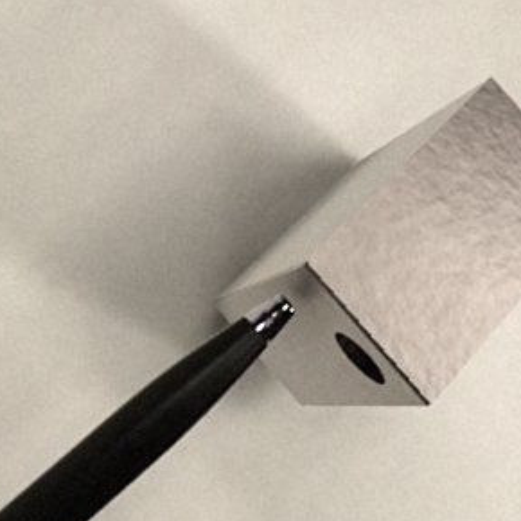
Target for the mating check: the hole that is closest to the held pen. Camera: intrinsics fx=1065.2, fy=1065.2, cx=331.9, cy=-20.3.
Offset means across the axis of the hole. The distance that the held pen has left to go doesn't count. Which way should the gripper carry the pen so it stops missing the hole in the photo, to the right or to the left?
It should carry it to the right.
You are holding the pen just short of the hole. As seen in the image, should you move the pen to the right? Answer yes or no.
Yes
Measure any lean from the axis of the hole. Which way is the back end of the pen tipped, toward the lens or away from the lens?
Away from the lens
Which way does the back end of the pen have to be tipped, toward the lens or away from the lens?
Toward the lens
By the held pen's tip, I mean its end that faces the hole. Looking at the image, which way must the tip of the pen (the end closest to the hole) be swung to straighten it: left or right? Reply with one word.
left
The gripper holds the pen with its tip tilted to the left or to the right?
The tip is tilted to the right.
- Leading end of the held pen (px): (287, 302)
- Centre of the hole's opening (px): (359, 358)
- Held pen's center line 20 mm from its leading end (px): (176, 400)
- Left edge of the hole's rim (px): (335, 332)
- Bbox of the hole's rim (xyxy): [334, 332, 385, 384]
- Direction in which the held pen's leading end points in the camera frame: [0.75, -0.55, 0.37]
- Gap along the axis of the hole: 1.5 mm
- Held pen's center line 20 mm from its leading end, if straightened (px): (183, 407)
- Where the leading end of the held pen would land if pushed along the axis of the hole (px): (295, 295)
